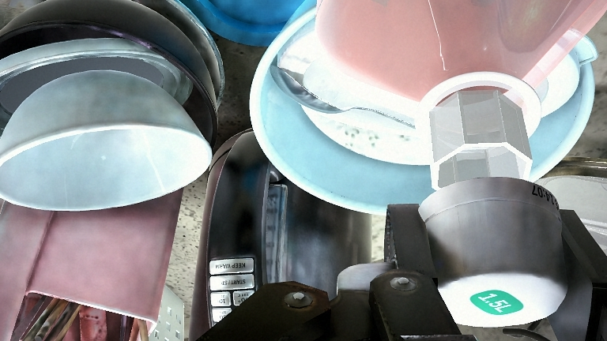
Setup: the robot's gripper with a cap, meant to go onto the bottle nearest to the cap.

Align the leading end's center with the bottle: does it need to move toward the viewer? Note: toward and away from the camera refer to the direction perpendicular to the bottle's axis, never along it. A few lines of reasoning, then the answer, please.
Leading end at (486, 213), bottle at (480, 174)
Gap along the axis ≈ 16.9 mm
Pushed straight on, it lands at (478, 157)
Its miss has a component of 18.0 px toward the viewer
Scale that way ≈ 2.55 px/mm
Offset = 18.0 / 2.55 = 7.1 mm
Answer: no
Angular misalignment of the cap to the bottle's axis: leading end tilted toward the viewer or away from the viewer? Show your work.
Leading end at (486, 213)
20 mm back along its center line: (495, 294)
If it were straight, that would be at (497, 289)
The difference has a component of 4.6 px away from the viewer
At about 2.35 px/mm, that's 4.6 / 2.35 = 2.0 mm
Its back end leans asin(2.0 / 20) = 6° that way, so its leading end points toward the viewer
Answer: toward
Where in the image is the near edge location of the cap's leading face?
(480, 176)
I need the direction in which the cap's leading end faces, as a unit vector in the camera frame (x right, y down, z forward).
[0.05, -0.83, 0.55]
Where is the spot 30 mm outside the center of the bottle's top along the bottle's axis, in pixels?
(496, 278)
